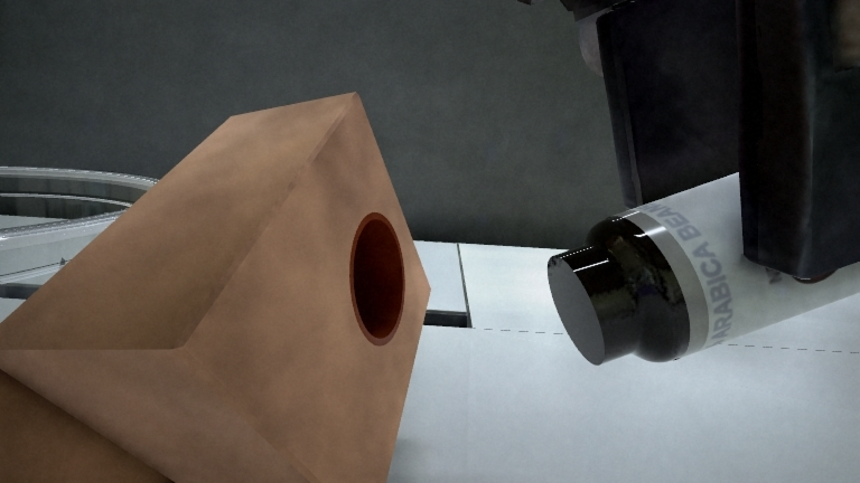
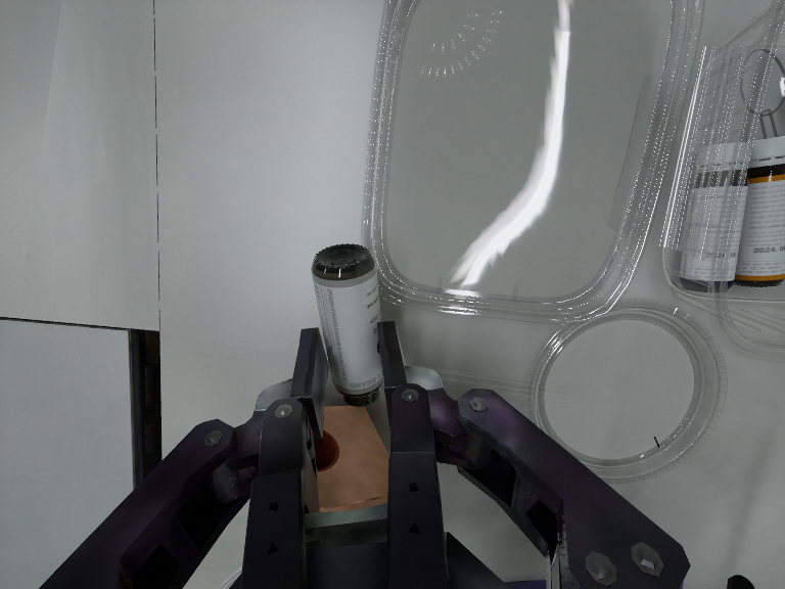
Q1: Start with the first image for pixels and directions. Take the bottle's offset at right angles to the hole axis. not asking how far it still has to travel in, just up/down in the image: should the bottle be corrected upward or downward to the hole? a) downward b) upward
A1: b
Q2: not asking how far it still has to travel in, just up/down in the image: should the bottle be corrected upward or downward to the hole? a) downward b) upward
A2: b
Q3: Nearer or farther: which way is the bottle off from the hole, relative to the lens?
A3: Nearer
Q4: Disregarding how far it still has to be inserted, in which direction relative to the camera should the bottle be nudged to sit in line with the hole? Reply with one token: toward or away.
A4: away
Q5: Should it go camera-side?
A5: No.
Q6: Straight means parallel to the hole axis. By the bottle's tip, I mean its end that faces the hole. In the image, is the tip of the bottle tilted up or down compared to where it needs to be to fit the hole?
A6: down
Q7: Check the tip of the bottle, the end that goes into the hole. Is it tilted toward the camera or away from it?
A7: Toward the camera
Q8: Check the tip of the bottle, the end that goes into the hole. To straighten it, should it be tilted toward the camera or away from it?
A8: Away from it
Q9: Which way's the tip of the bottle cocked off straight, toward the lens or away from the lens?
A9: Toward
